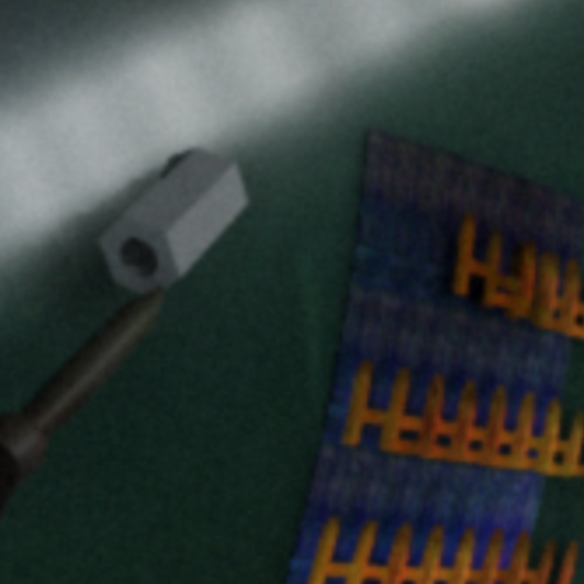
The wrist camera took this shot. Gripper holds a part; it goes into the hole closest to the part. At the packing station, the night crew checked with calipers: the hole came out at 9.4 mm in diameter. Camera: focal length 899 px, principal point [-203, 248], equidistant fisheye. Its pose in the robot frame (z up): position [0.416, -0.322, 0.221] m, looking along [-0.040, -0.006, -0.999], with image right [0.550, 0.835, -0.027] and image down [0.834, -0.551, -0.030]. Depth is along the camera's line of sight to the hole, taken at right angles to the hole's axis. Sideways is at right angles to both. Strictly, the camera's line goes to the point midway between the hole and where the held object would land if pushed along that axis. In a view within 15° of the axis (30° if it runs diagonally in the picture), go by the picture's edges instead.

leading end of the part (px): [163, 288]
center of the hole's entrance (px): [138, 257]
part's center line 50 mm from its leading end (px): [38, 419]
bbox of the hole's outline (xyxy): [120, 238, 157, 276]
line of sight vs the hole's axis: 42 deg
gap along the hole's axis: 1 mm
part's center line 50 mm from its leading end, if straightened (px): [29, 423]
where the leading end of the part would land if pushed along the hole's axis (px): [166, 285]
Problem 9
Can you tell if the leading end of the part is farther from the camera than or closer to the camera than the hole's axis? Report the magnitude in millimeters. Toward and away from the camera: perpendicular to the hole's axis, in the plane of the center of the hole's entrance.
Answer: 0 mm
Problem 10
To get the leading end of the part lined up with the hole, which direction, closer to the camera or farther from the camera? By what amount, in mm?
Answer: 0 mm
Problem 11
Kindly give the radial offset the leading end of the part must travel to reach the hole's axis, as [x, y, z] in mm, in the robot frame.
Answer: [-8.1, -1.4, -2.4]
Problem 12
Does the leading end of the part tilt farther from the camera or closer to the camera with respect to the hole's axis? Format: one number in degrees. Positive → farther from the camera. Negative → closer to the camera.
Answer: 3
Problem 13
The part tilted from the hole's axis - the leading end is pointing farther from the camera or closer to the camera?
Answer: farther
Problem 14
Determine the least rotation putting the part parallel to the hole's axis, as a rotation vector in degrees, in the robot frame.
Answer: [3, 0, 0]
